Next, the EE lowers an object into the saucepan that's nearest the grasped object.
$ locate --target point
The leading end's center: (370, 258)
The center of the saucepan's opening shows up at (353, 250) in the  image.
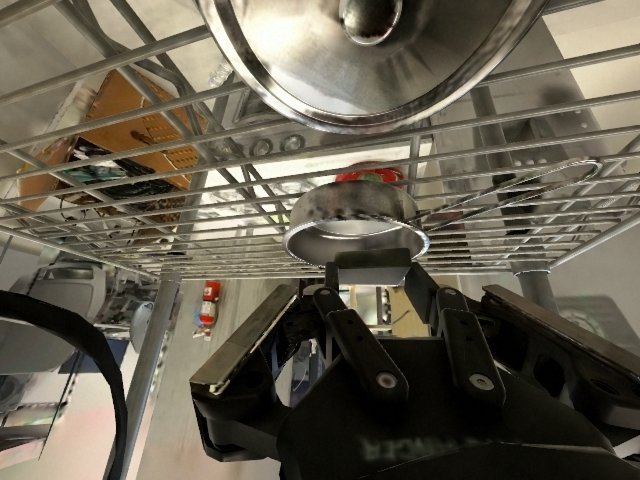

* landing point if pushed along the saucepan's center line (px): (370, 252)
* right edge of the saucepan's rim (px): (421, 249)
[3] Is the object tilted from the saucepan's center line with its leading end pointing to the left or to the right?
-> left
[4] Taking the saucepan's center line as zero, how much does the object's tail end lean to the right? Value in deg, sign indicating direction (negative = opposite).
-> 3
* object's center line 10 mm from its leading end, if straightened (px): (371, 272)
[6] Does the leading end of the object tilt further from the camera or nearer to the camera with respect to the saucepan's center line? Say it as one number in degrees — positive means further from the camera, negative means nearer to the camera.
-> 6
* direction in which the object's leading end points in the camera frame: [0.01, -0.87, 0.48]
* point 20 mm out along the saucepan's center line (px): (353, 278)
